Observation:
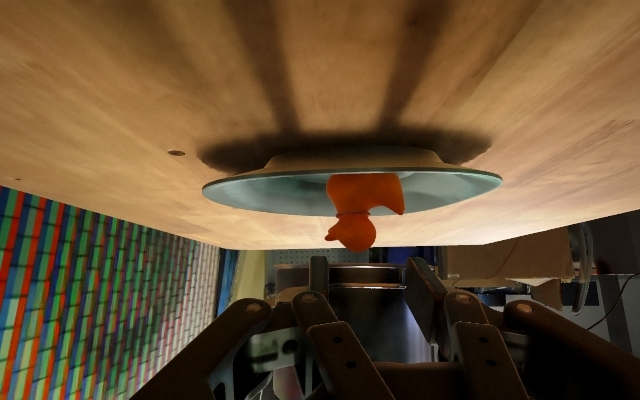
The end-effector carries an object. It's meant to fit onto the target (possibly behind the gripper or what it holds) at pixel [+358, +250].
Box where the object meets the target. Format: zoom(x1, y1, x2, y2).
zoom(230, 170, 460, 400)
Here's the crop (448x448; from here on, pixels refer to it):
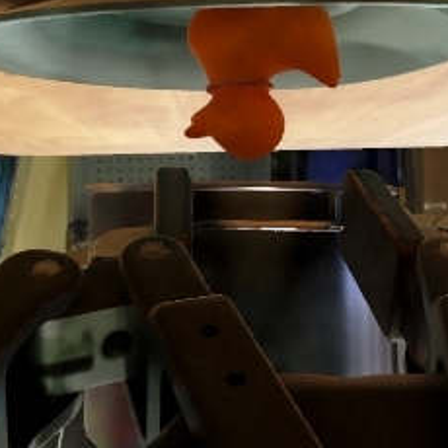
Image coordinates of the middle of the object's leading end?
(236, 187)
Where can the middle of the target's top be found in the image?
(249, 156)
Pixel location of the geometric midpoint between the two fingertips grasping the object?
(262, 203)
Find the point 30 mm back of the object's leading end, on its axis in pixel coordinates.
(238, 288)
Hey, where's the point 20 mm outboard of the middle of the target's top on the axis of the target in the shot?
(252, 221)
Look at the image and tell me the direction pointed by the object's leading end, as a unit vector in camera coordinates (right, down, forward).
[0.00, -0.98, 0.22]
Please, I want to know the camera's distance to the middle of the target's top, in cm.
22.5 cm
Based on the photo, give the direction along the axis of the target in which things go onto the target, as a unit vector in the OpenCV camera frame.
[-0.02, -0.98, 0.22]
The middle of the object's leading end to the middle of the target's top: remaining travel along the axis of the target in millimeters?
10 mm
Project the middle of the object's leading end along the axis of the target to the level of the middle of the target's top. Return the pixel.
(235, 156)
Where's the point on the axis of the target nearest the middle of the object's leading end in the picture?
(250, 187)
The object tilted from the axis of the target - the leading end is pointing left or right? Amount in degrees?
right, 1°
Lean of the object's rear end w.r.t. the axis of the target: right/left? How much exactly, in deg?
left, 1°
